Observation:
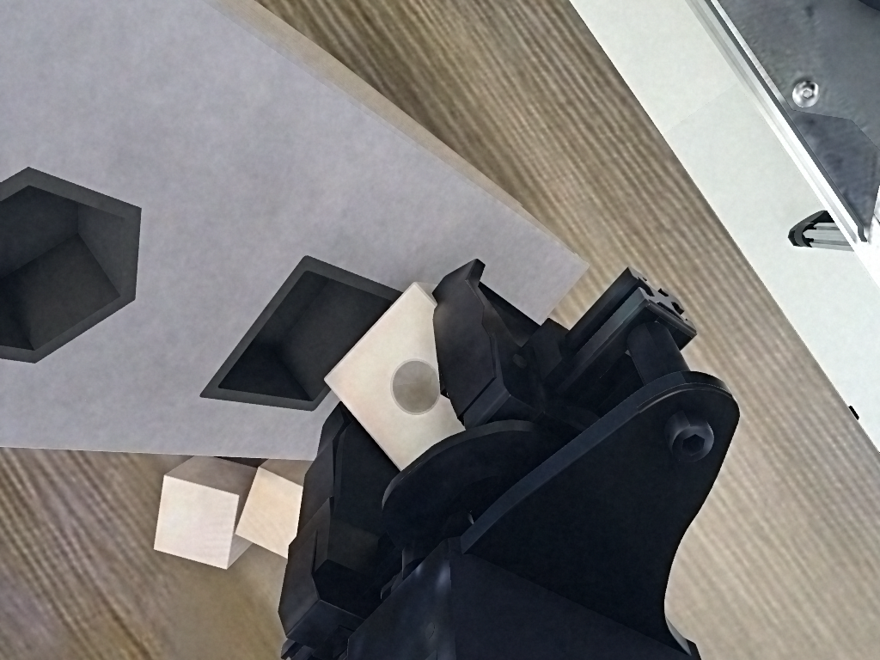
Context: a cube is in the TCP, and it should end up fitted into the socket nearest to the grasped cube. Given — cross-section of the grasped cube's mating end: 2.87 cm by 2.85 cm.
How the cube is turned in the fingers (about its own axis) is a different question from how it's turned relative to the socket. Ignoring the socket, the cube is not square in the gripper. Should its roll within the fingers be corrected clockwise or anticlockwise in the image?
Anticlockwise
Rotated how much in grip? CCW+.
-8.3°
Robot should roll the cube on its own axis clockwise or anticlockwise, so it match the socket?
clockwise
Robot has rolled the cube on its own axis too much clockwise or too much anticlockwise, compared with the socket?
anticlockwise
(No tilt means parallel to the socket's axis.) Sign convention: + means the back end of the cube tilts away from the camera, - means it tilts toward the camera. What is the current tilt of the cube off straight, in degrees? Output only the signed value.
+12.1
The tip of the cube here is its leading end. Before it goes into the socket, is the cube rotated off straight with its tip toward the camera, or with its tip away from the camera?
It's rotated with its tip toward the camera.
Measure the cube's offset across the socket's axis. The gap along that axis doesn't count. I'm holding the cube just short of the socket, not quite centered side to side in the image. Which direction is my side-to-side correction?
Leftward.
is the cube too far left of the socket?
no
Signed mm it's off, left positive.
-16.0 mm
